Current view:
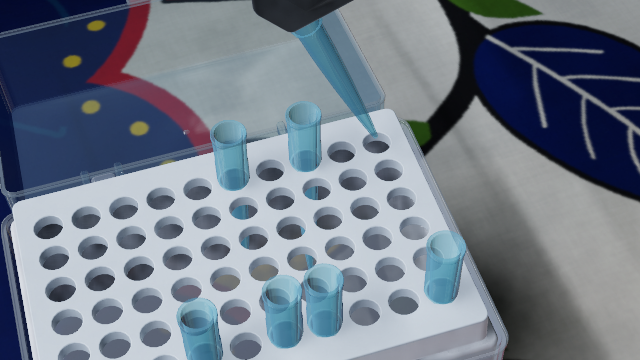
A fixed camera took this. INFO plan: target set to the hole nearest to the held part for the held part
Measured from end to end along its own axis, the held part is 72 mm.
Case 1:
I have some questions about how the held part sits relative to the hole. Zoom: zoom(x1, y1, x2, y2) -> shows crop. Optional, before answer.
zoom(310, 60, 450, 200)
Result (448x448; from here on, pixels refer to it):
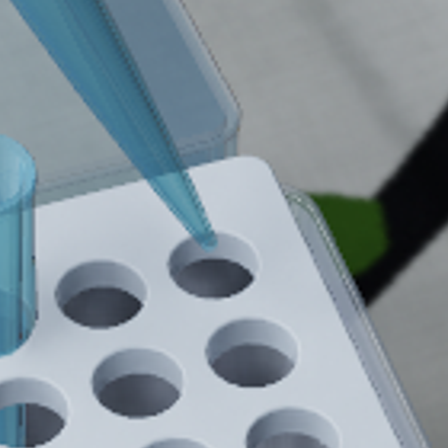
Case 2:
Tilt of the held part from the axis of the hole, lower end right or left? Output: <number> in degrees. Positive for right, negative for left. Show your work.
Lower end at (210, 244)
30 mm back along its center line: (88, 48)
If it were straight, that would be at (208, 4)
The difference has a component of 120.1 px left
At about 12.19 px/mm, that's 120.1 / 12.19 = 9.9 mm
Its rear end leans asin(9.9 / 30) = 19° that way, so its lower end points right
So: 19
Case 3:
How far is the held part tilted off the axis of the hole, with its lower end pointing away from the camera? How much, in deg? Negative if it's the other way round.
6
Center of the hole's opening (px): (214, 264)
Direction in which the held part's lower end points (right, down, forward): [0.37, 0.51, 0.78]
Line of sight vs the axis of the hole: 41°
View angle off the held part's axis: 39°
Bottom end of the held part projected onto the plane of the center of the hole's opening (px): (210, 265)
